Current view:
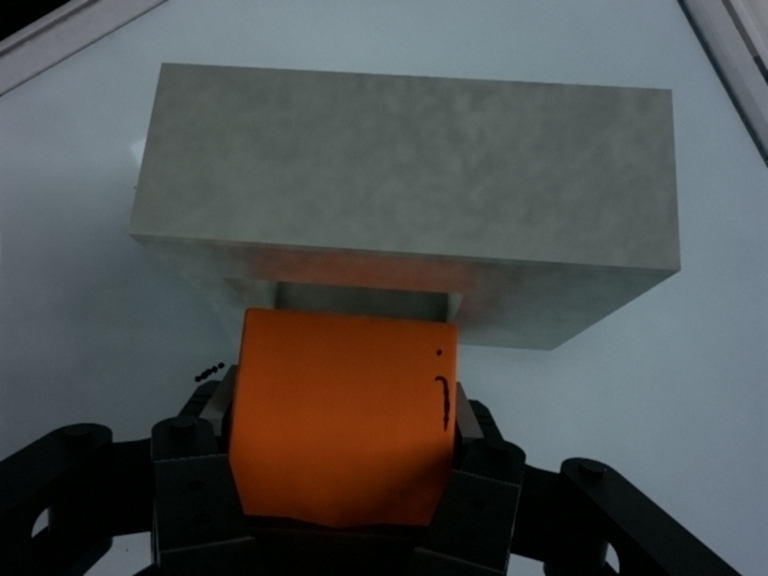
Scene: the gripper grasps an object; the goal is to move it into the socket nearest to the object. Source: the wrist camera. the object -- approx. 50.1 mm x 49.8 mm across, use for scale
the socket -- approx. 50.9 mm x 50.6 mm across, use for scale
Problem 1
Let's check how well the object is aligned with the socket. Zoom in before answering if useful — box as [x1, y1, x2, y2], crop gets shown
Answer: [130, 146, 560, 576]
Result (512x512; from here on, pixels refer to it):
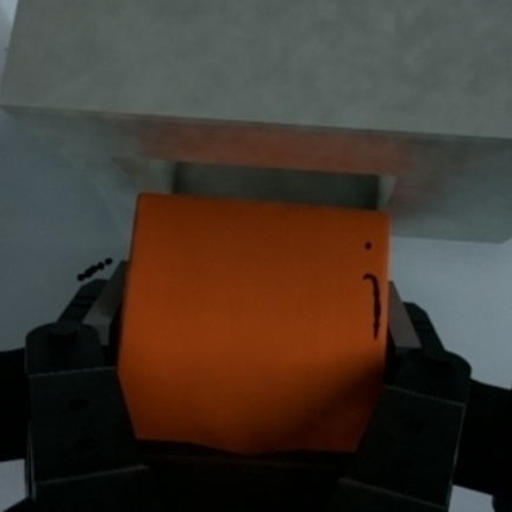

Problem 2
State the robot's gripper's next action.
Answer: Turn the object 6° counterclockwise, as seen from its tail end. Move the object 16.0 mm toward the camera. Then slide it straight in.

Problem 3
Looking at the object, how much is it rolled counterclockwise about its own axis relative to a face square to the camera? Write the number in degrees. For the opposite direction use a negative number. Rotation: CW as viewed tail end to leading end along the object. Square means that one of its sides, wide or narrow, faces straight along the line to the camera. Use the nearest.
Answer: 0
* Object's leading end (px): [262, 224]
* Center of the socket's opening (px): [263, 197]
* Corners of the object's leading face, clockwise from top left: [136, 189], [391, 210], [354, 249], [164, 235]
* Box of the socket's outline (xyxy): [108, 156, 398, 228]
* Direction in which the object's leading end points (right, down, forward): [0.07, -0.96, 0.27]
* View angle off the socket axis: 78°
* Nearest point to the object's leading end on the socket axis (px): [262, 211]
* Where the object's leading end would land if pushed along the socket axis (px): [263, 212]
